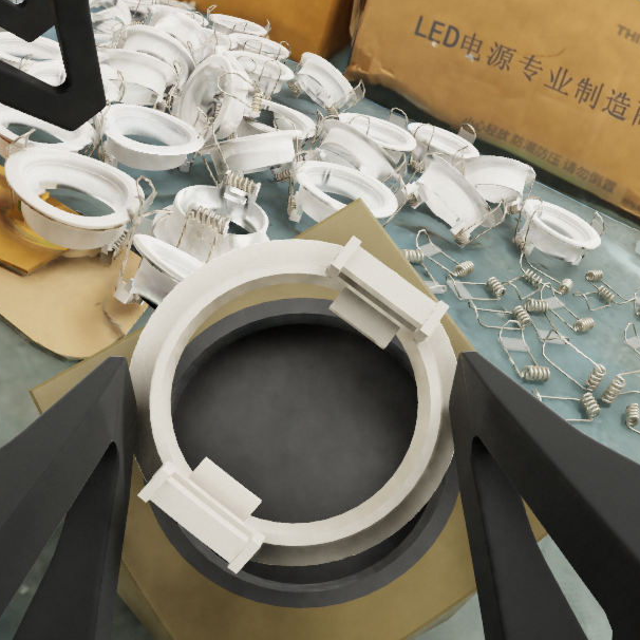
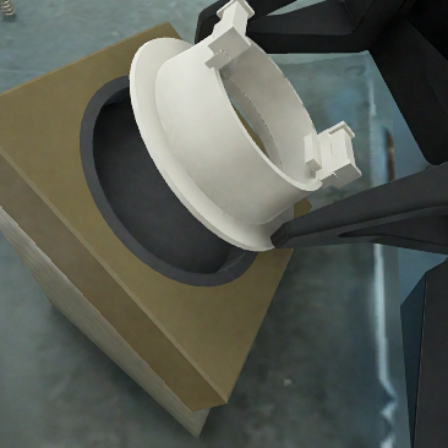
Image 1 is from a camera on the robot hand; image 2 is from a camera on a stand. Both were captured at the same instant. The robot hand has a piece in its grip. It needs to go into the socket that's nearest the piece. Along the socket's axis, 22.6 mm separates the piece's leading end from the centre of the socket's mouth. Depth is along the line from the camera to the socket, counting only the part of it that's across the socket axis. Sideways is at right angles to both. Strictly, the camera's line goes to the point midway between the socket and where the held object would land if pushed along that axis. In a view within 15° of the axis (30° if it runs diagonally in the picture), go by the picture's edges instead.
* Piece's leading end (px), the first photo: x=294, y=403
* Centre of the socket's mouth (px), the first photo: x=302, y=451
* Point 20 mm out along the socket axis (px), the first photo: x=303, y=449
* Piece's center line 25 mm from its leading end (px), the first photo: x=296, y=405
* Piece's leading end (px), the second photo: x=219, y=141
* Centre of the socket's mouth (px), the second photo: x=185, y=173
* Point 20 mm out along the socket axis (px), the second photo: x=231, y=142
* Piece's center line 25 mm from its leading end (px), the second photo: x=296, y=93
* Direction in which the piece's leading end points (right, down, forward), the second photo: [-0.78, 0.46, 0.42]
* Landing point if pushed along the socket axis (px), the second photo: x=166, y=177
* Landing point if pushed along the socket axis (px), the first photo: x=294, y=413

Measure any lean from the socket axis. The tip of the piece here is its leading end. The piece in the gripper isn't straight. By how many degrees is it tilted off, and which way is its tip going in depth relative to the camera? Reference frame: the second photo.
7°, tip toward the camera

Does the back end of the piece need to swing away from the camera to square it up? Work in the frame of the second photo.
No

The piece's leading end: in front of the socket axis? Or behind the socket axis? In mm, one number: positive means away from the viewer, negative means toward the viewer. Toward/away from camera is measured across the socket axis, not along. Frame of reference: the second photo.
-8.4

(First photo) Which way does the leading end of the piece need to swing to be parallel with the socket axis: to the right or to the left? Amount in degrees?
Right, 1 deg

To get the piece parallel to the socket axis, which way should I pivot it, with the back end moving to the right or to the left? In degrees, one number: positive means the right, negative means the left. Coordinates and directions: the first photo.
-1
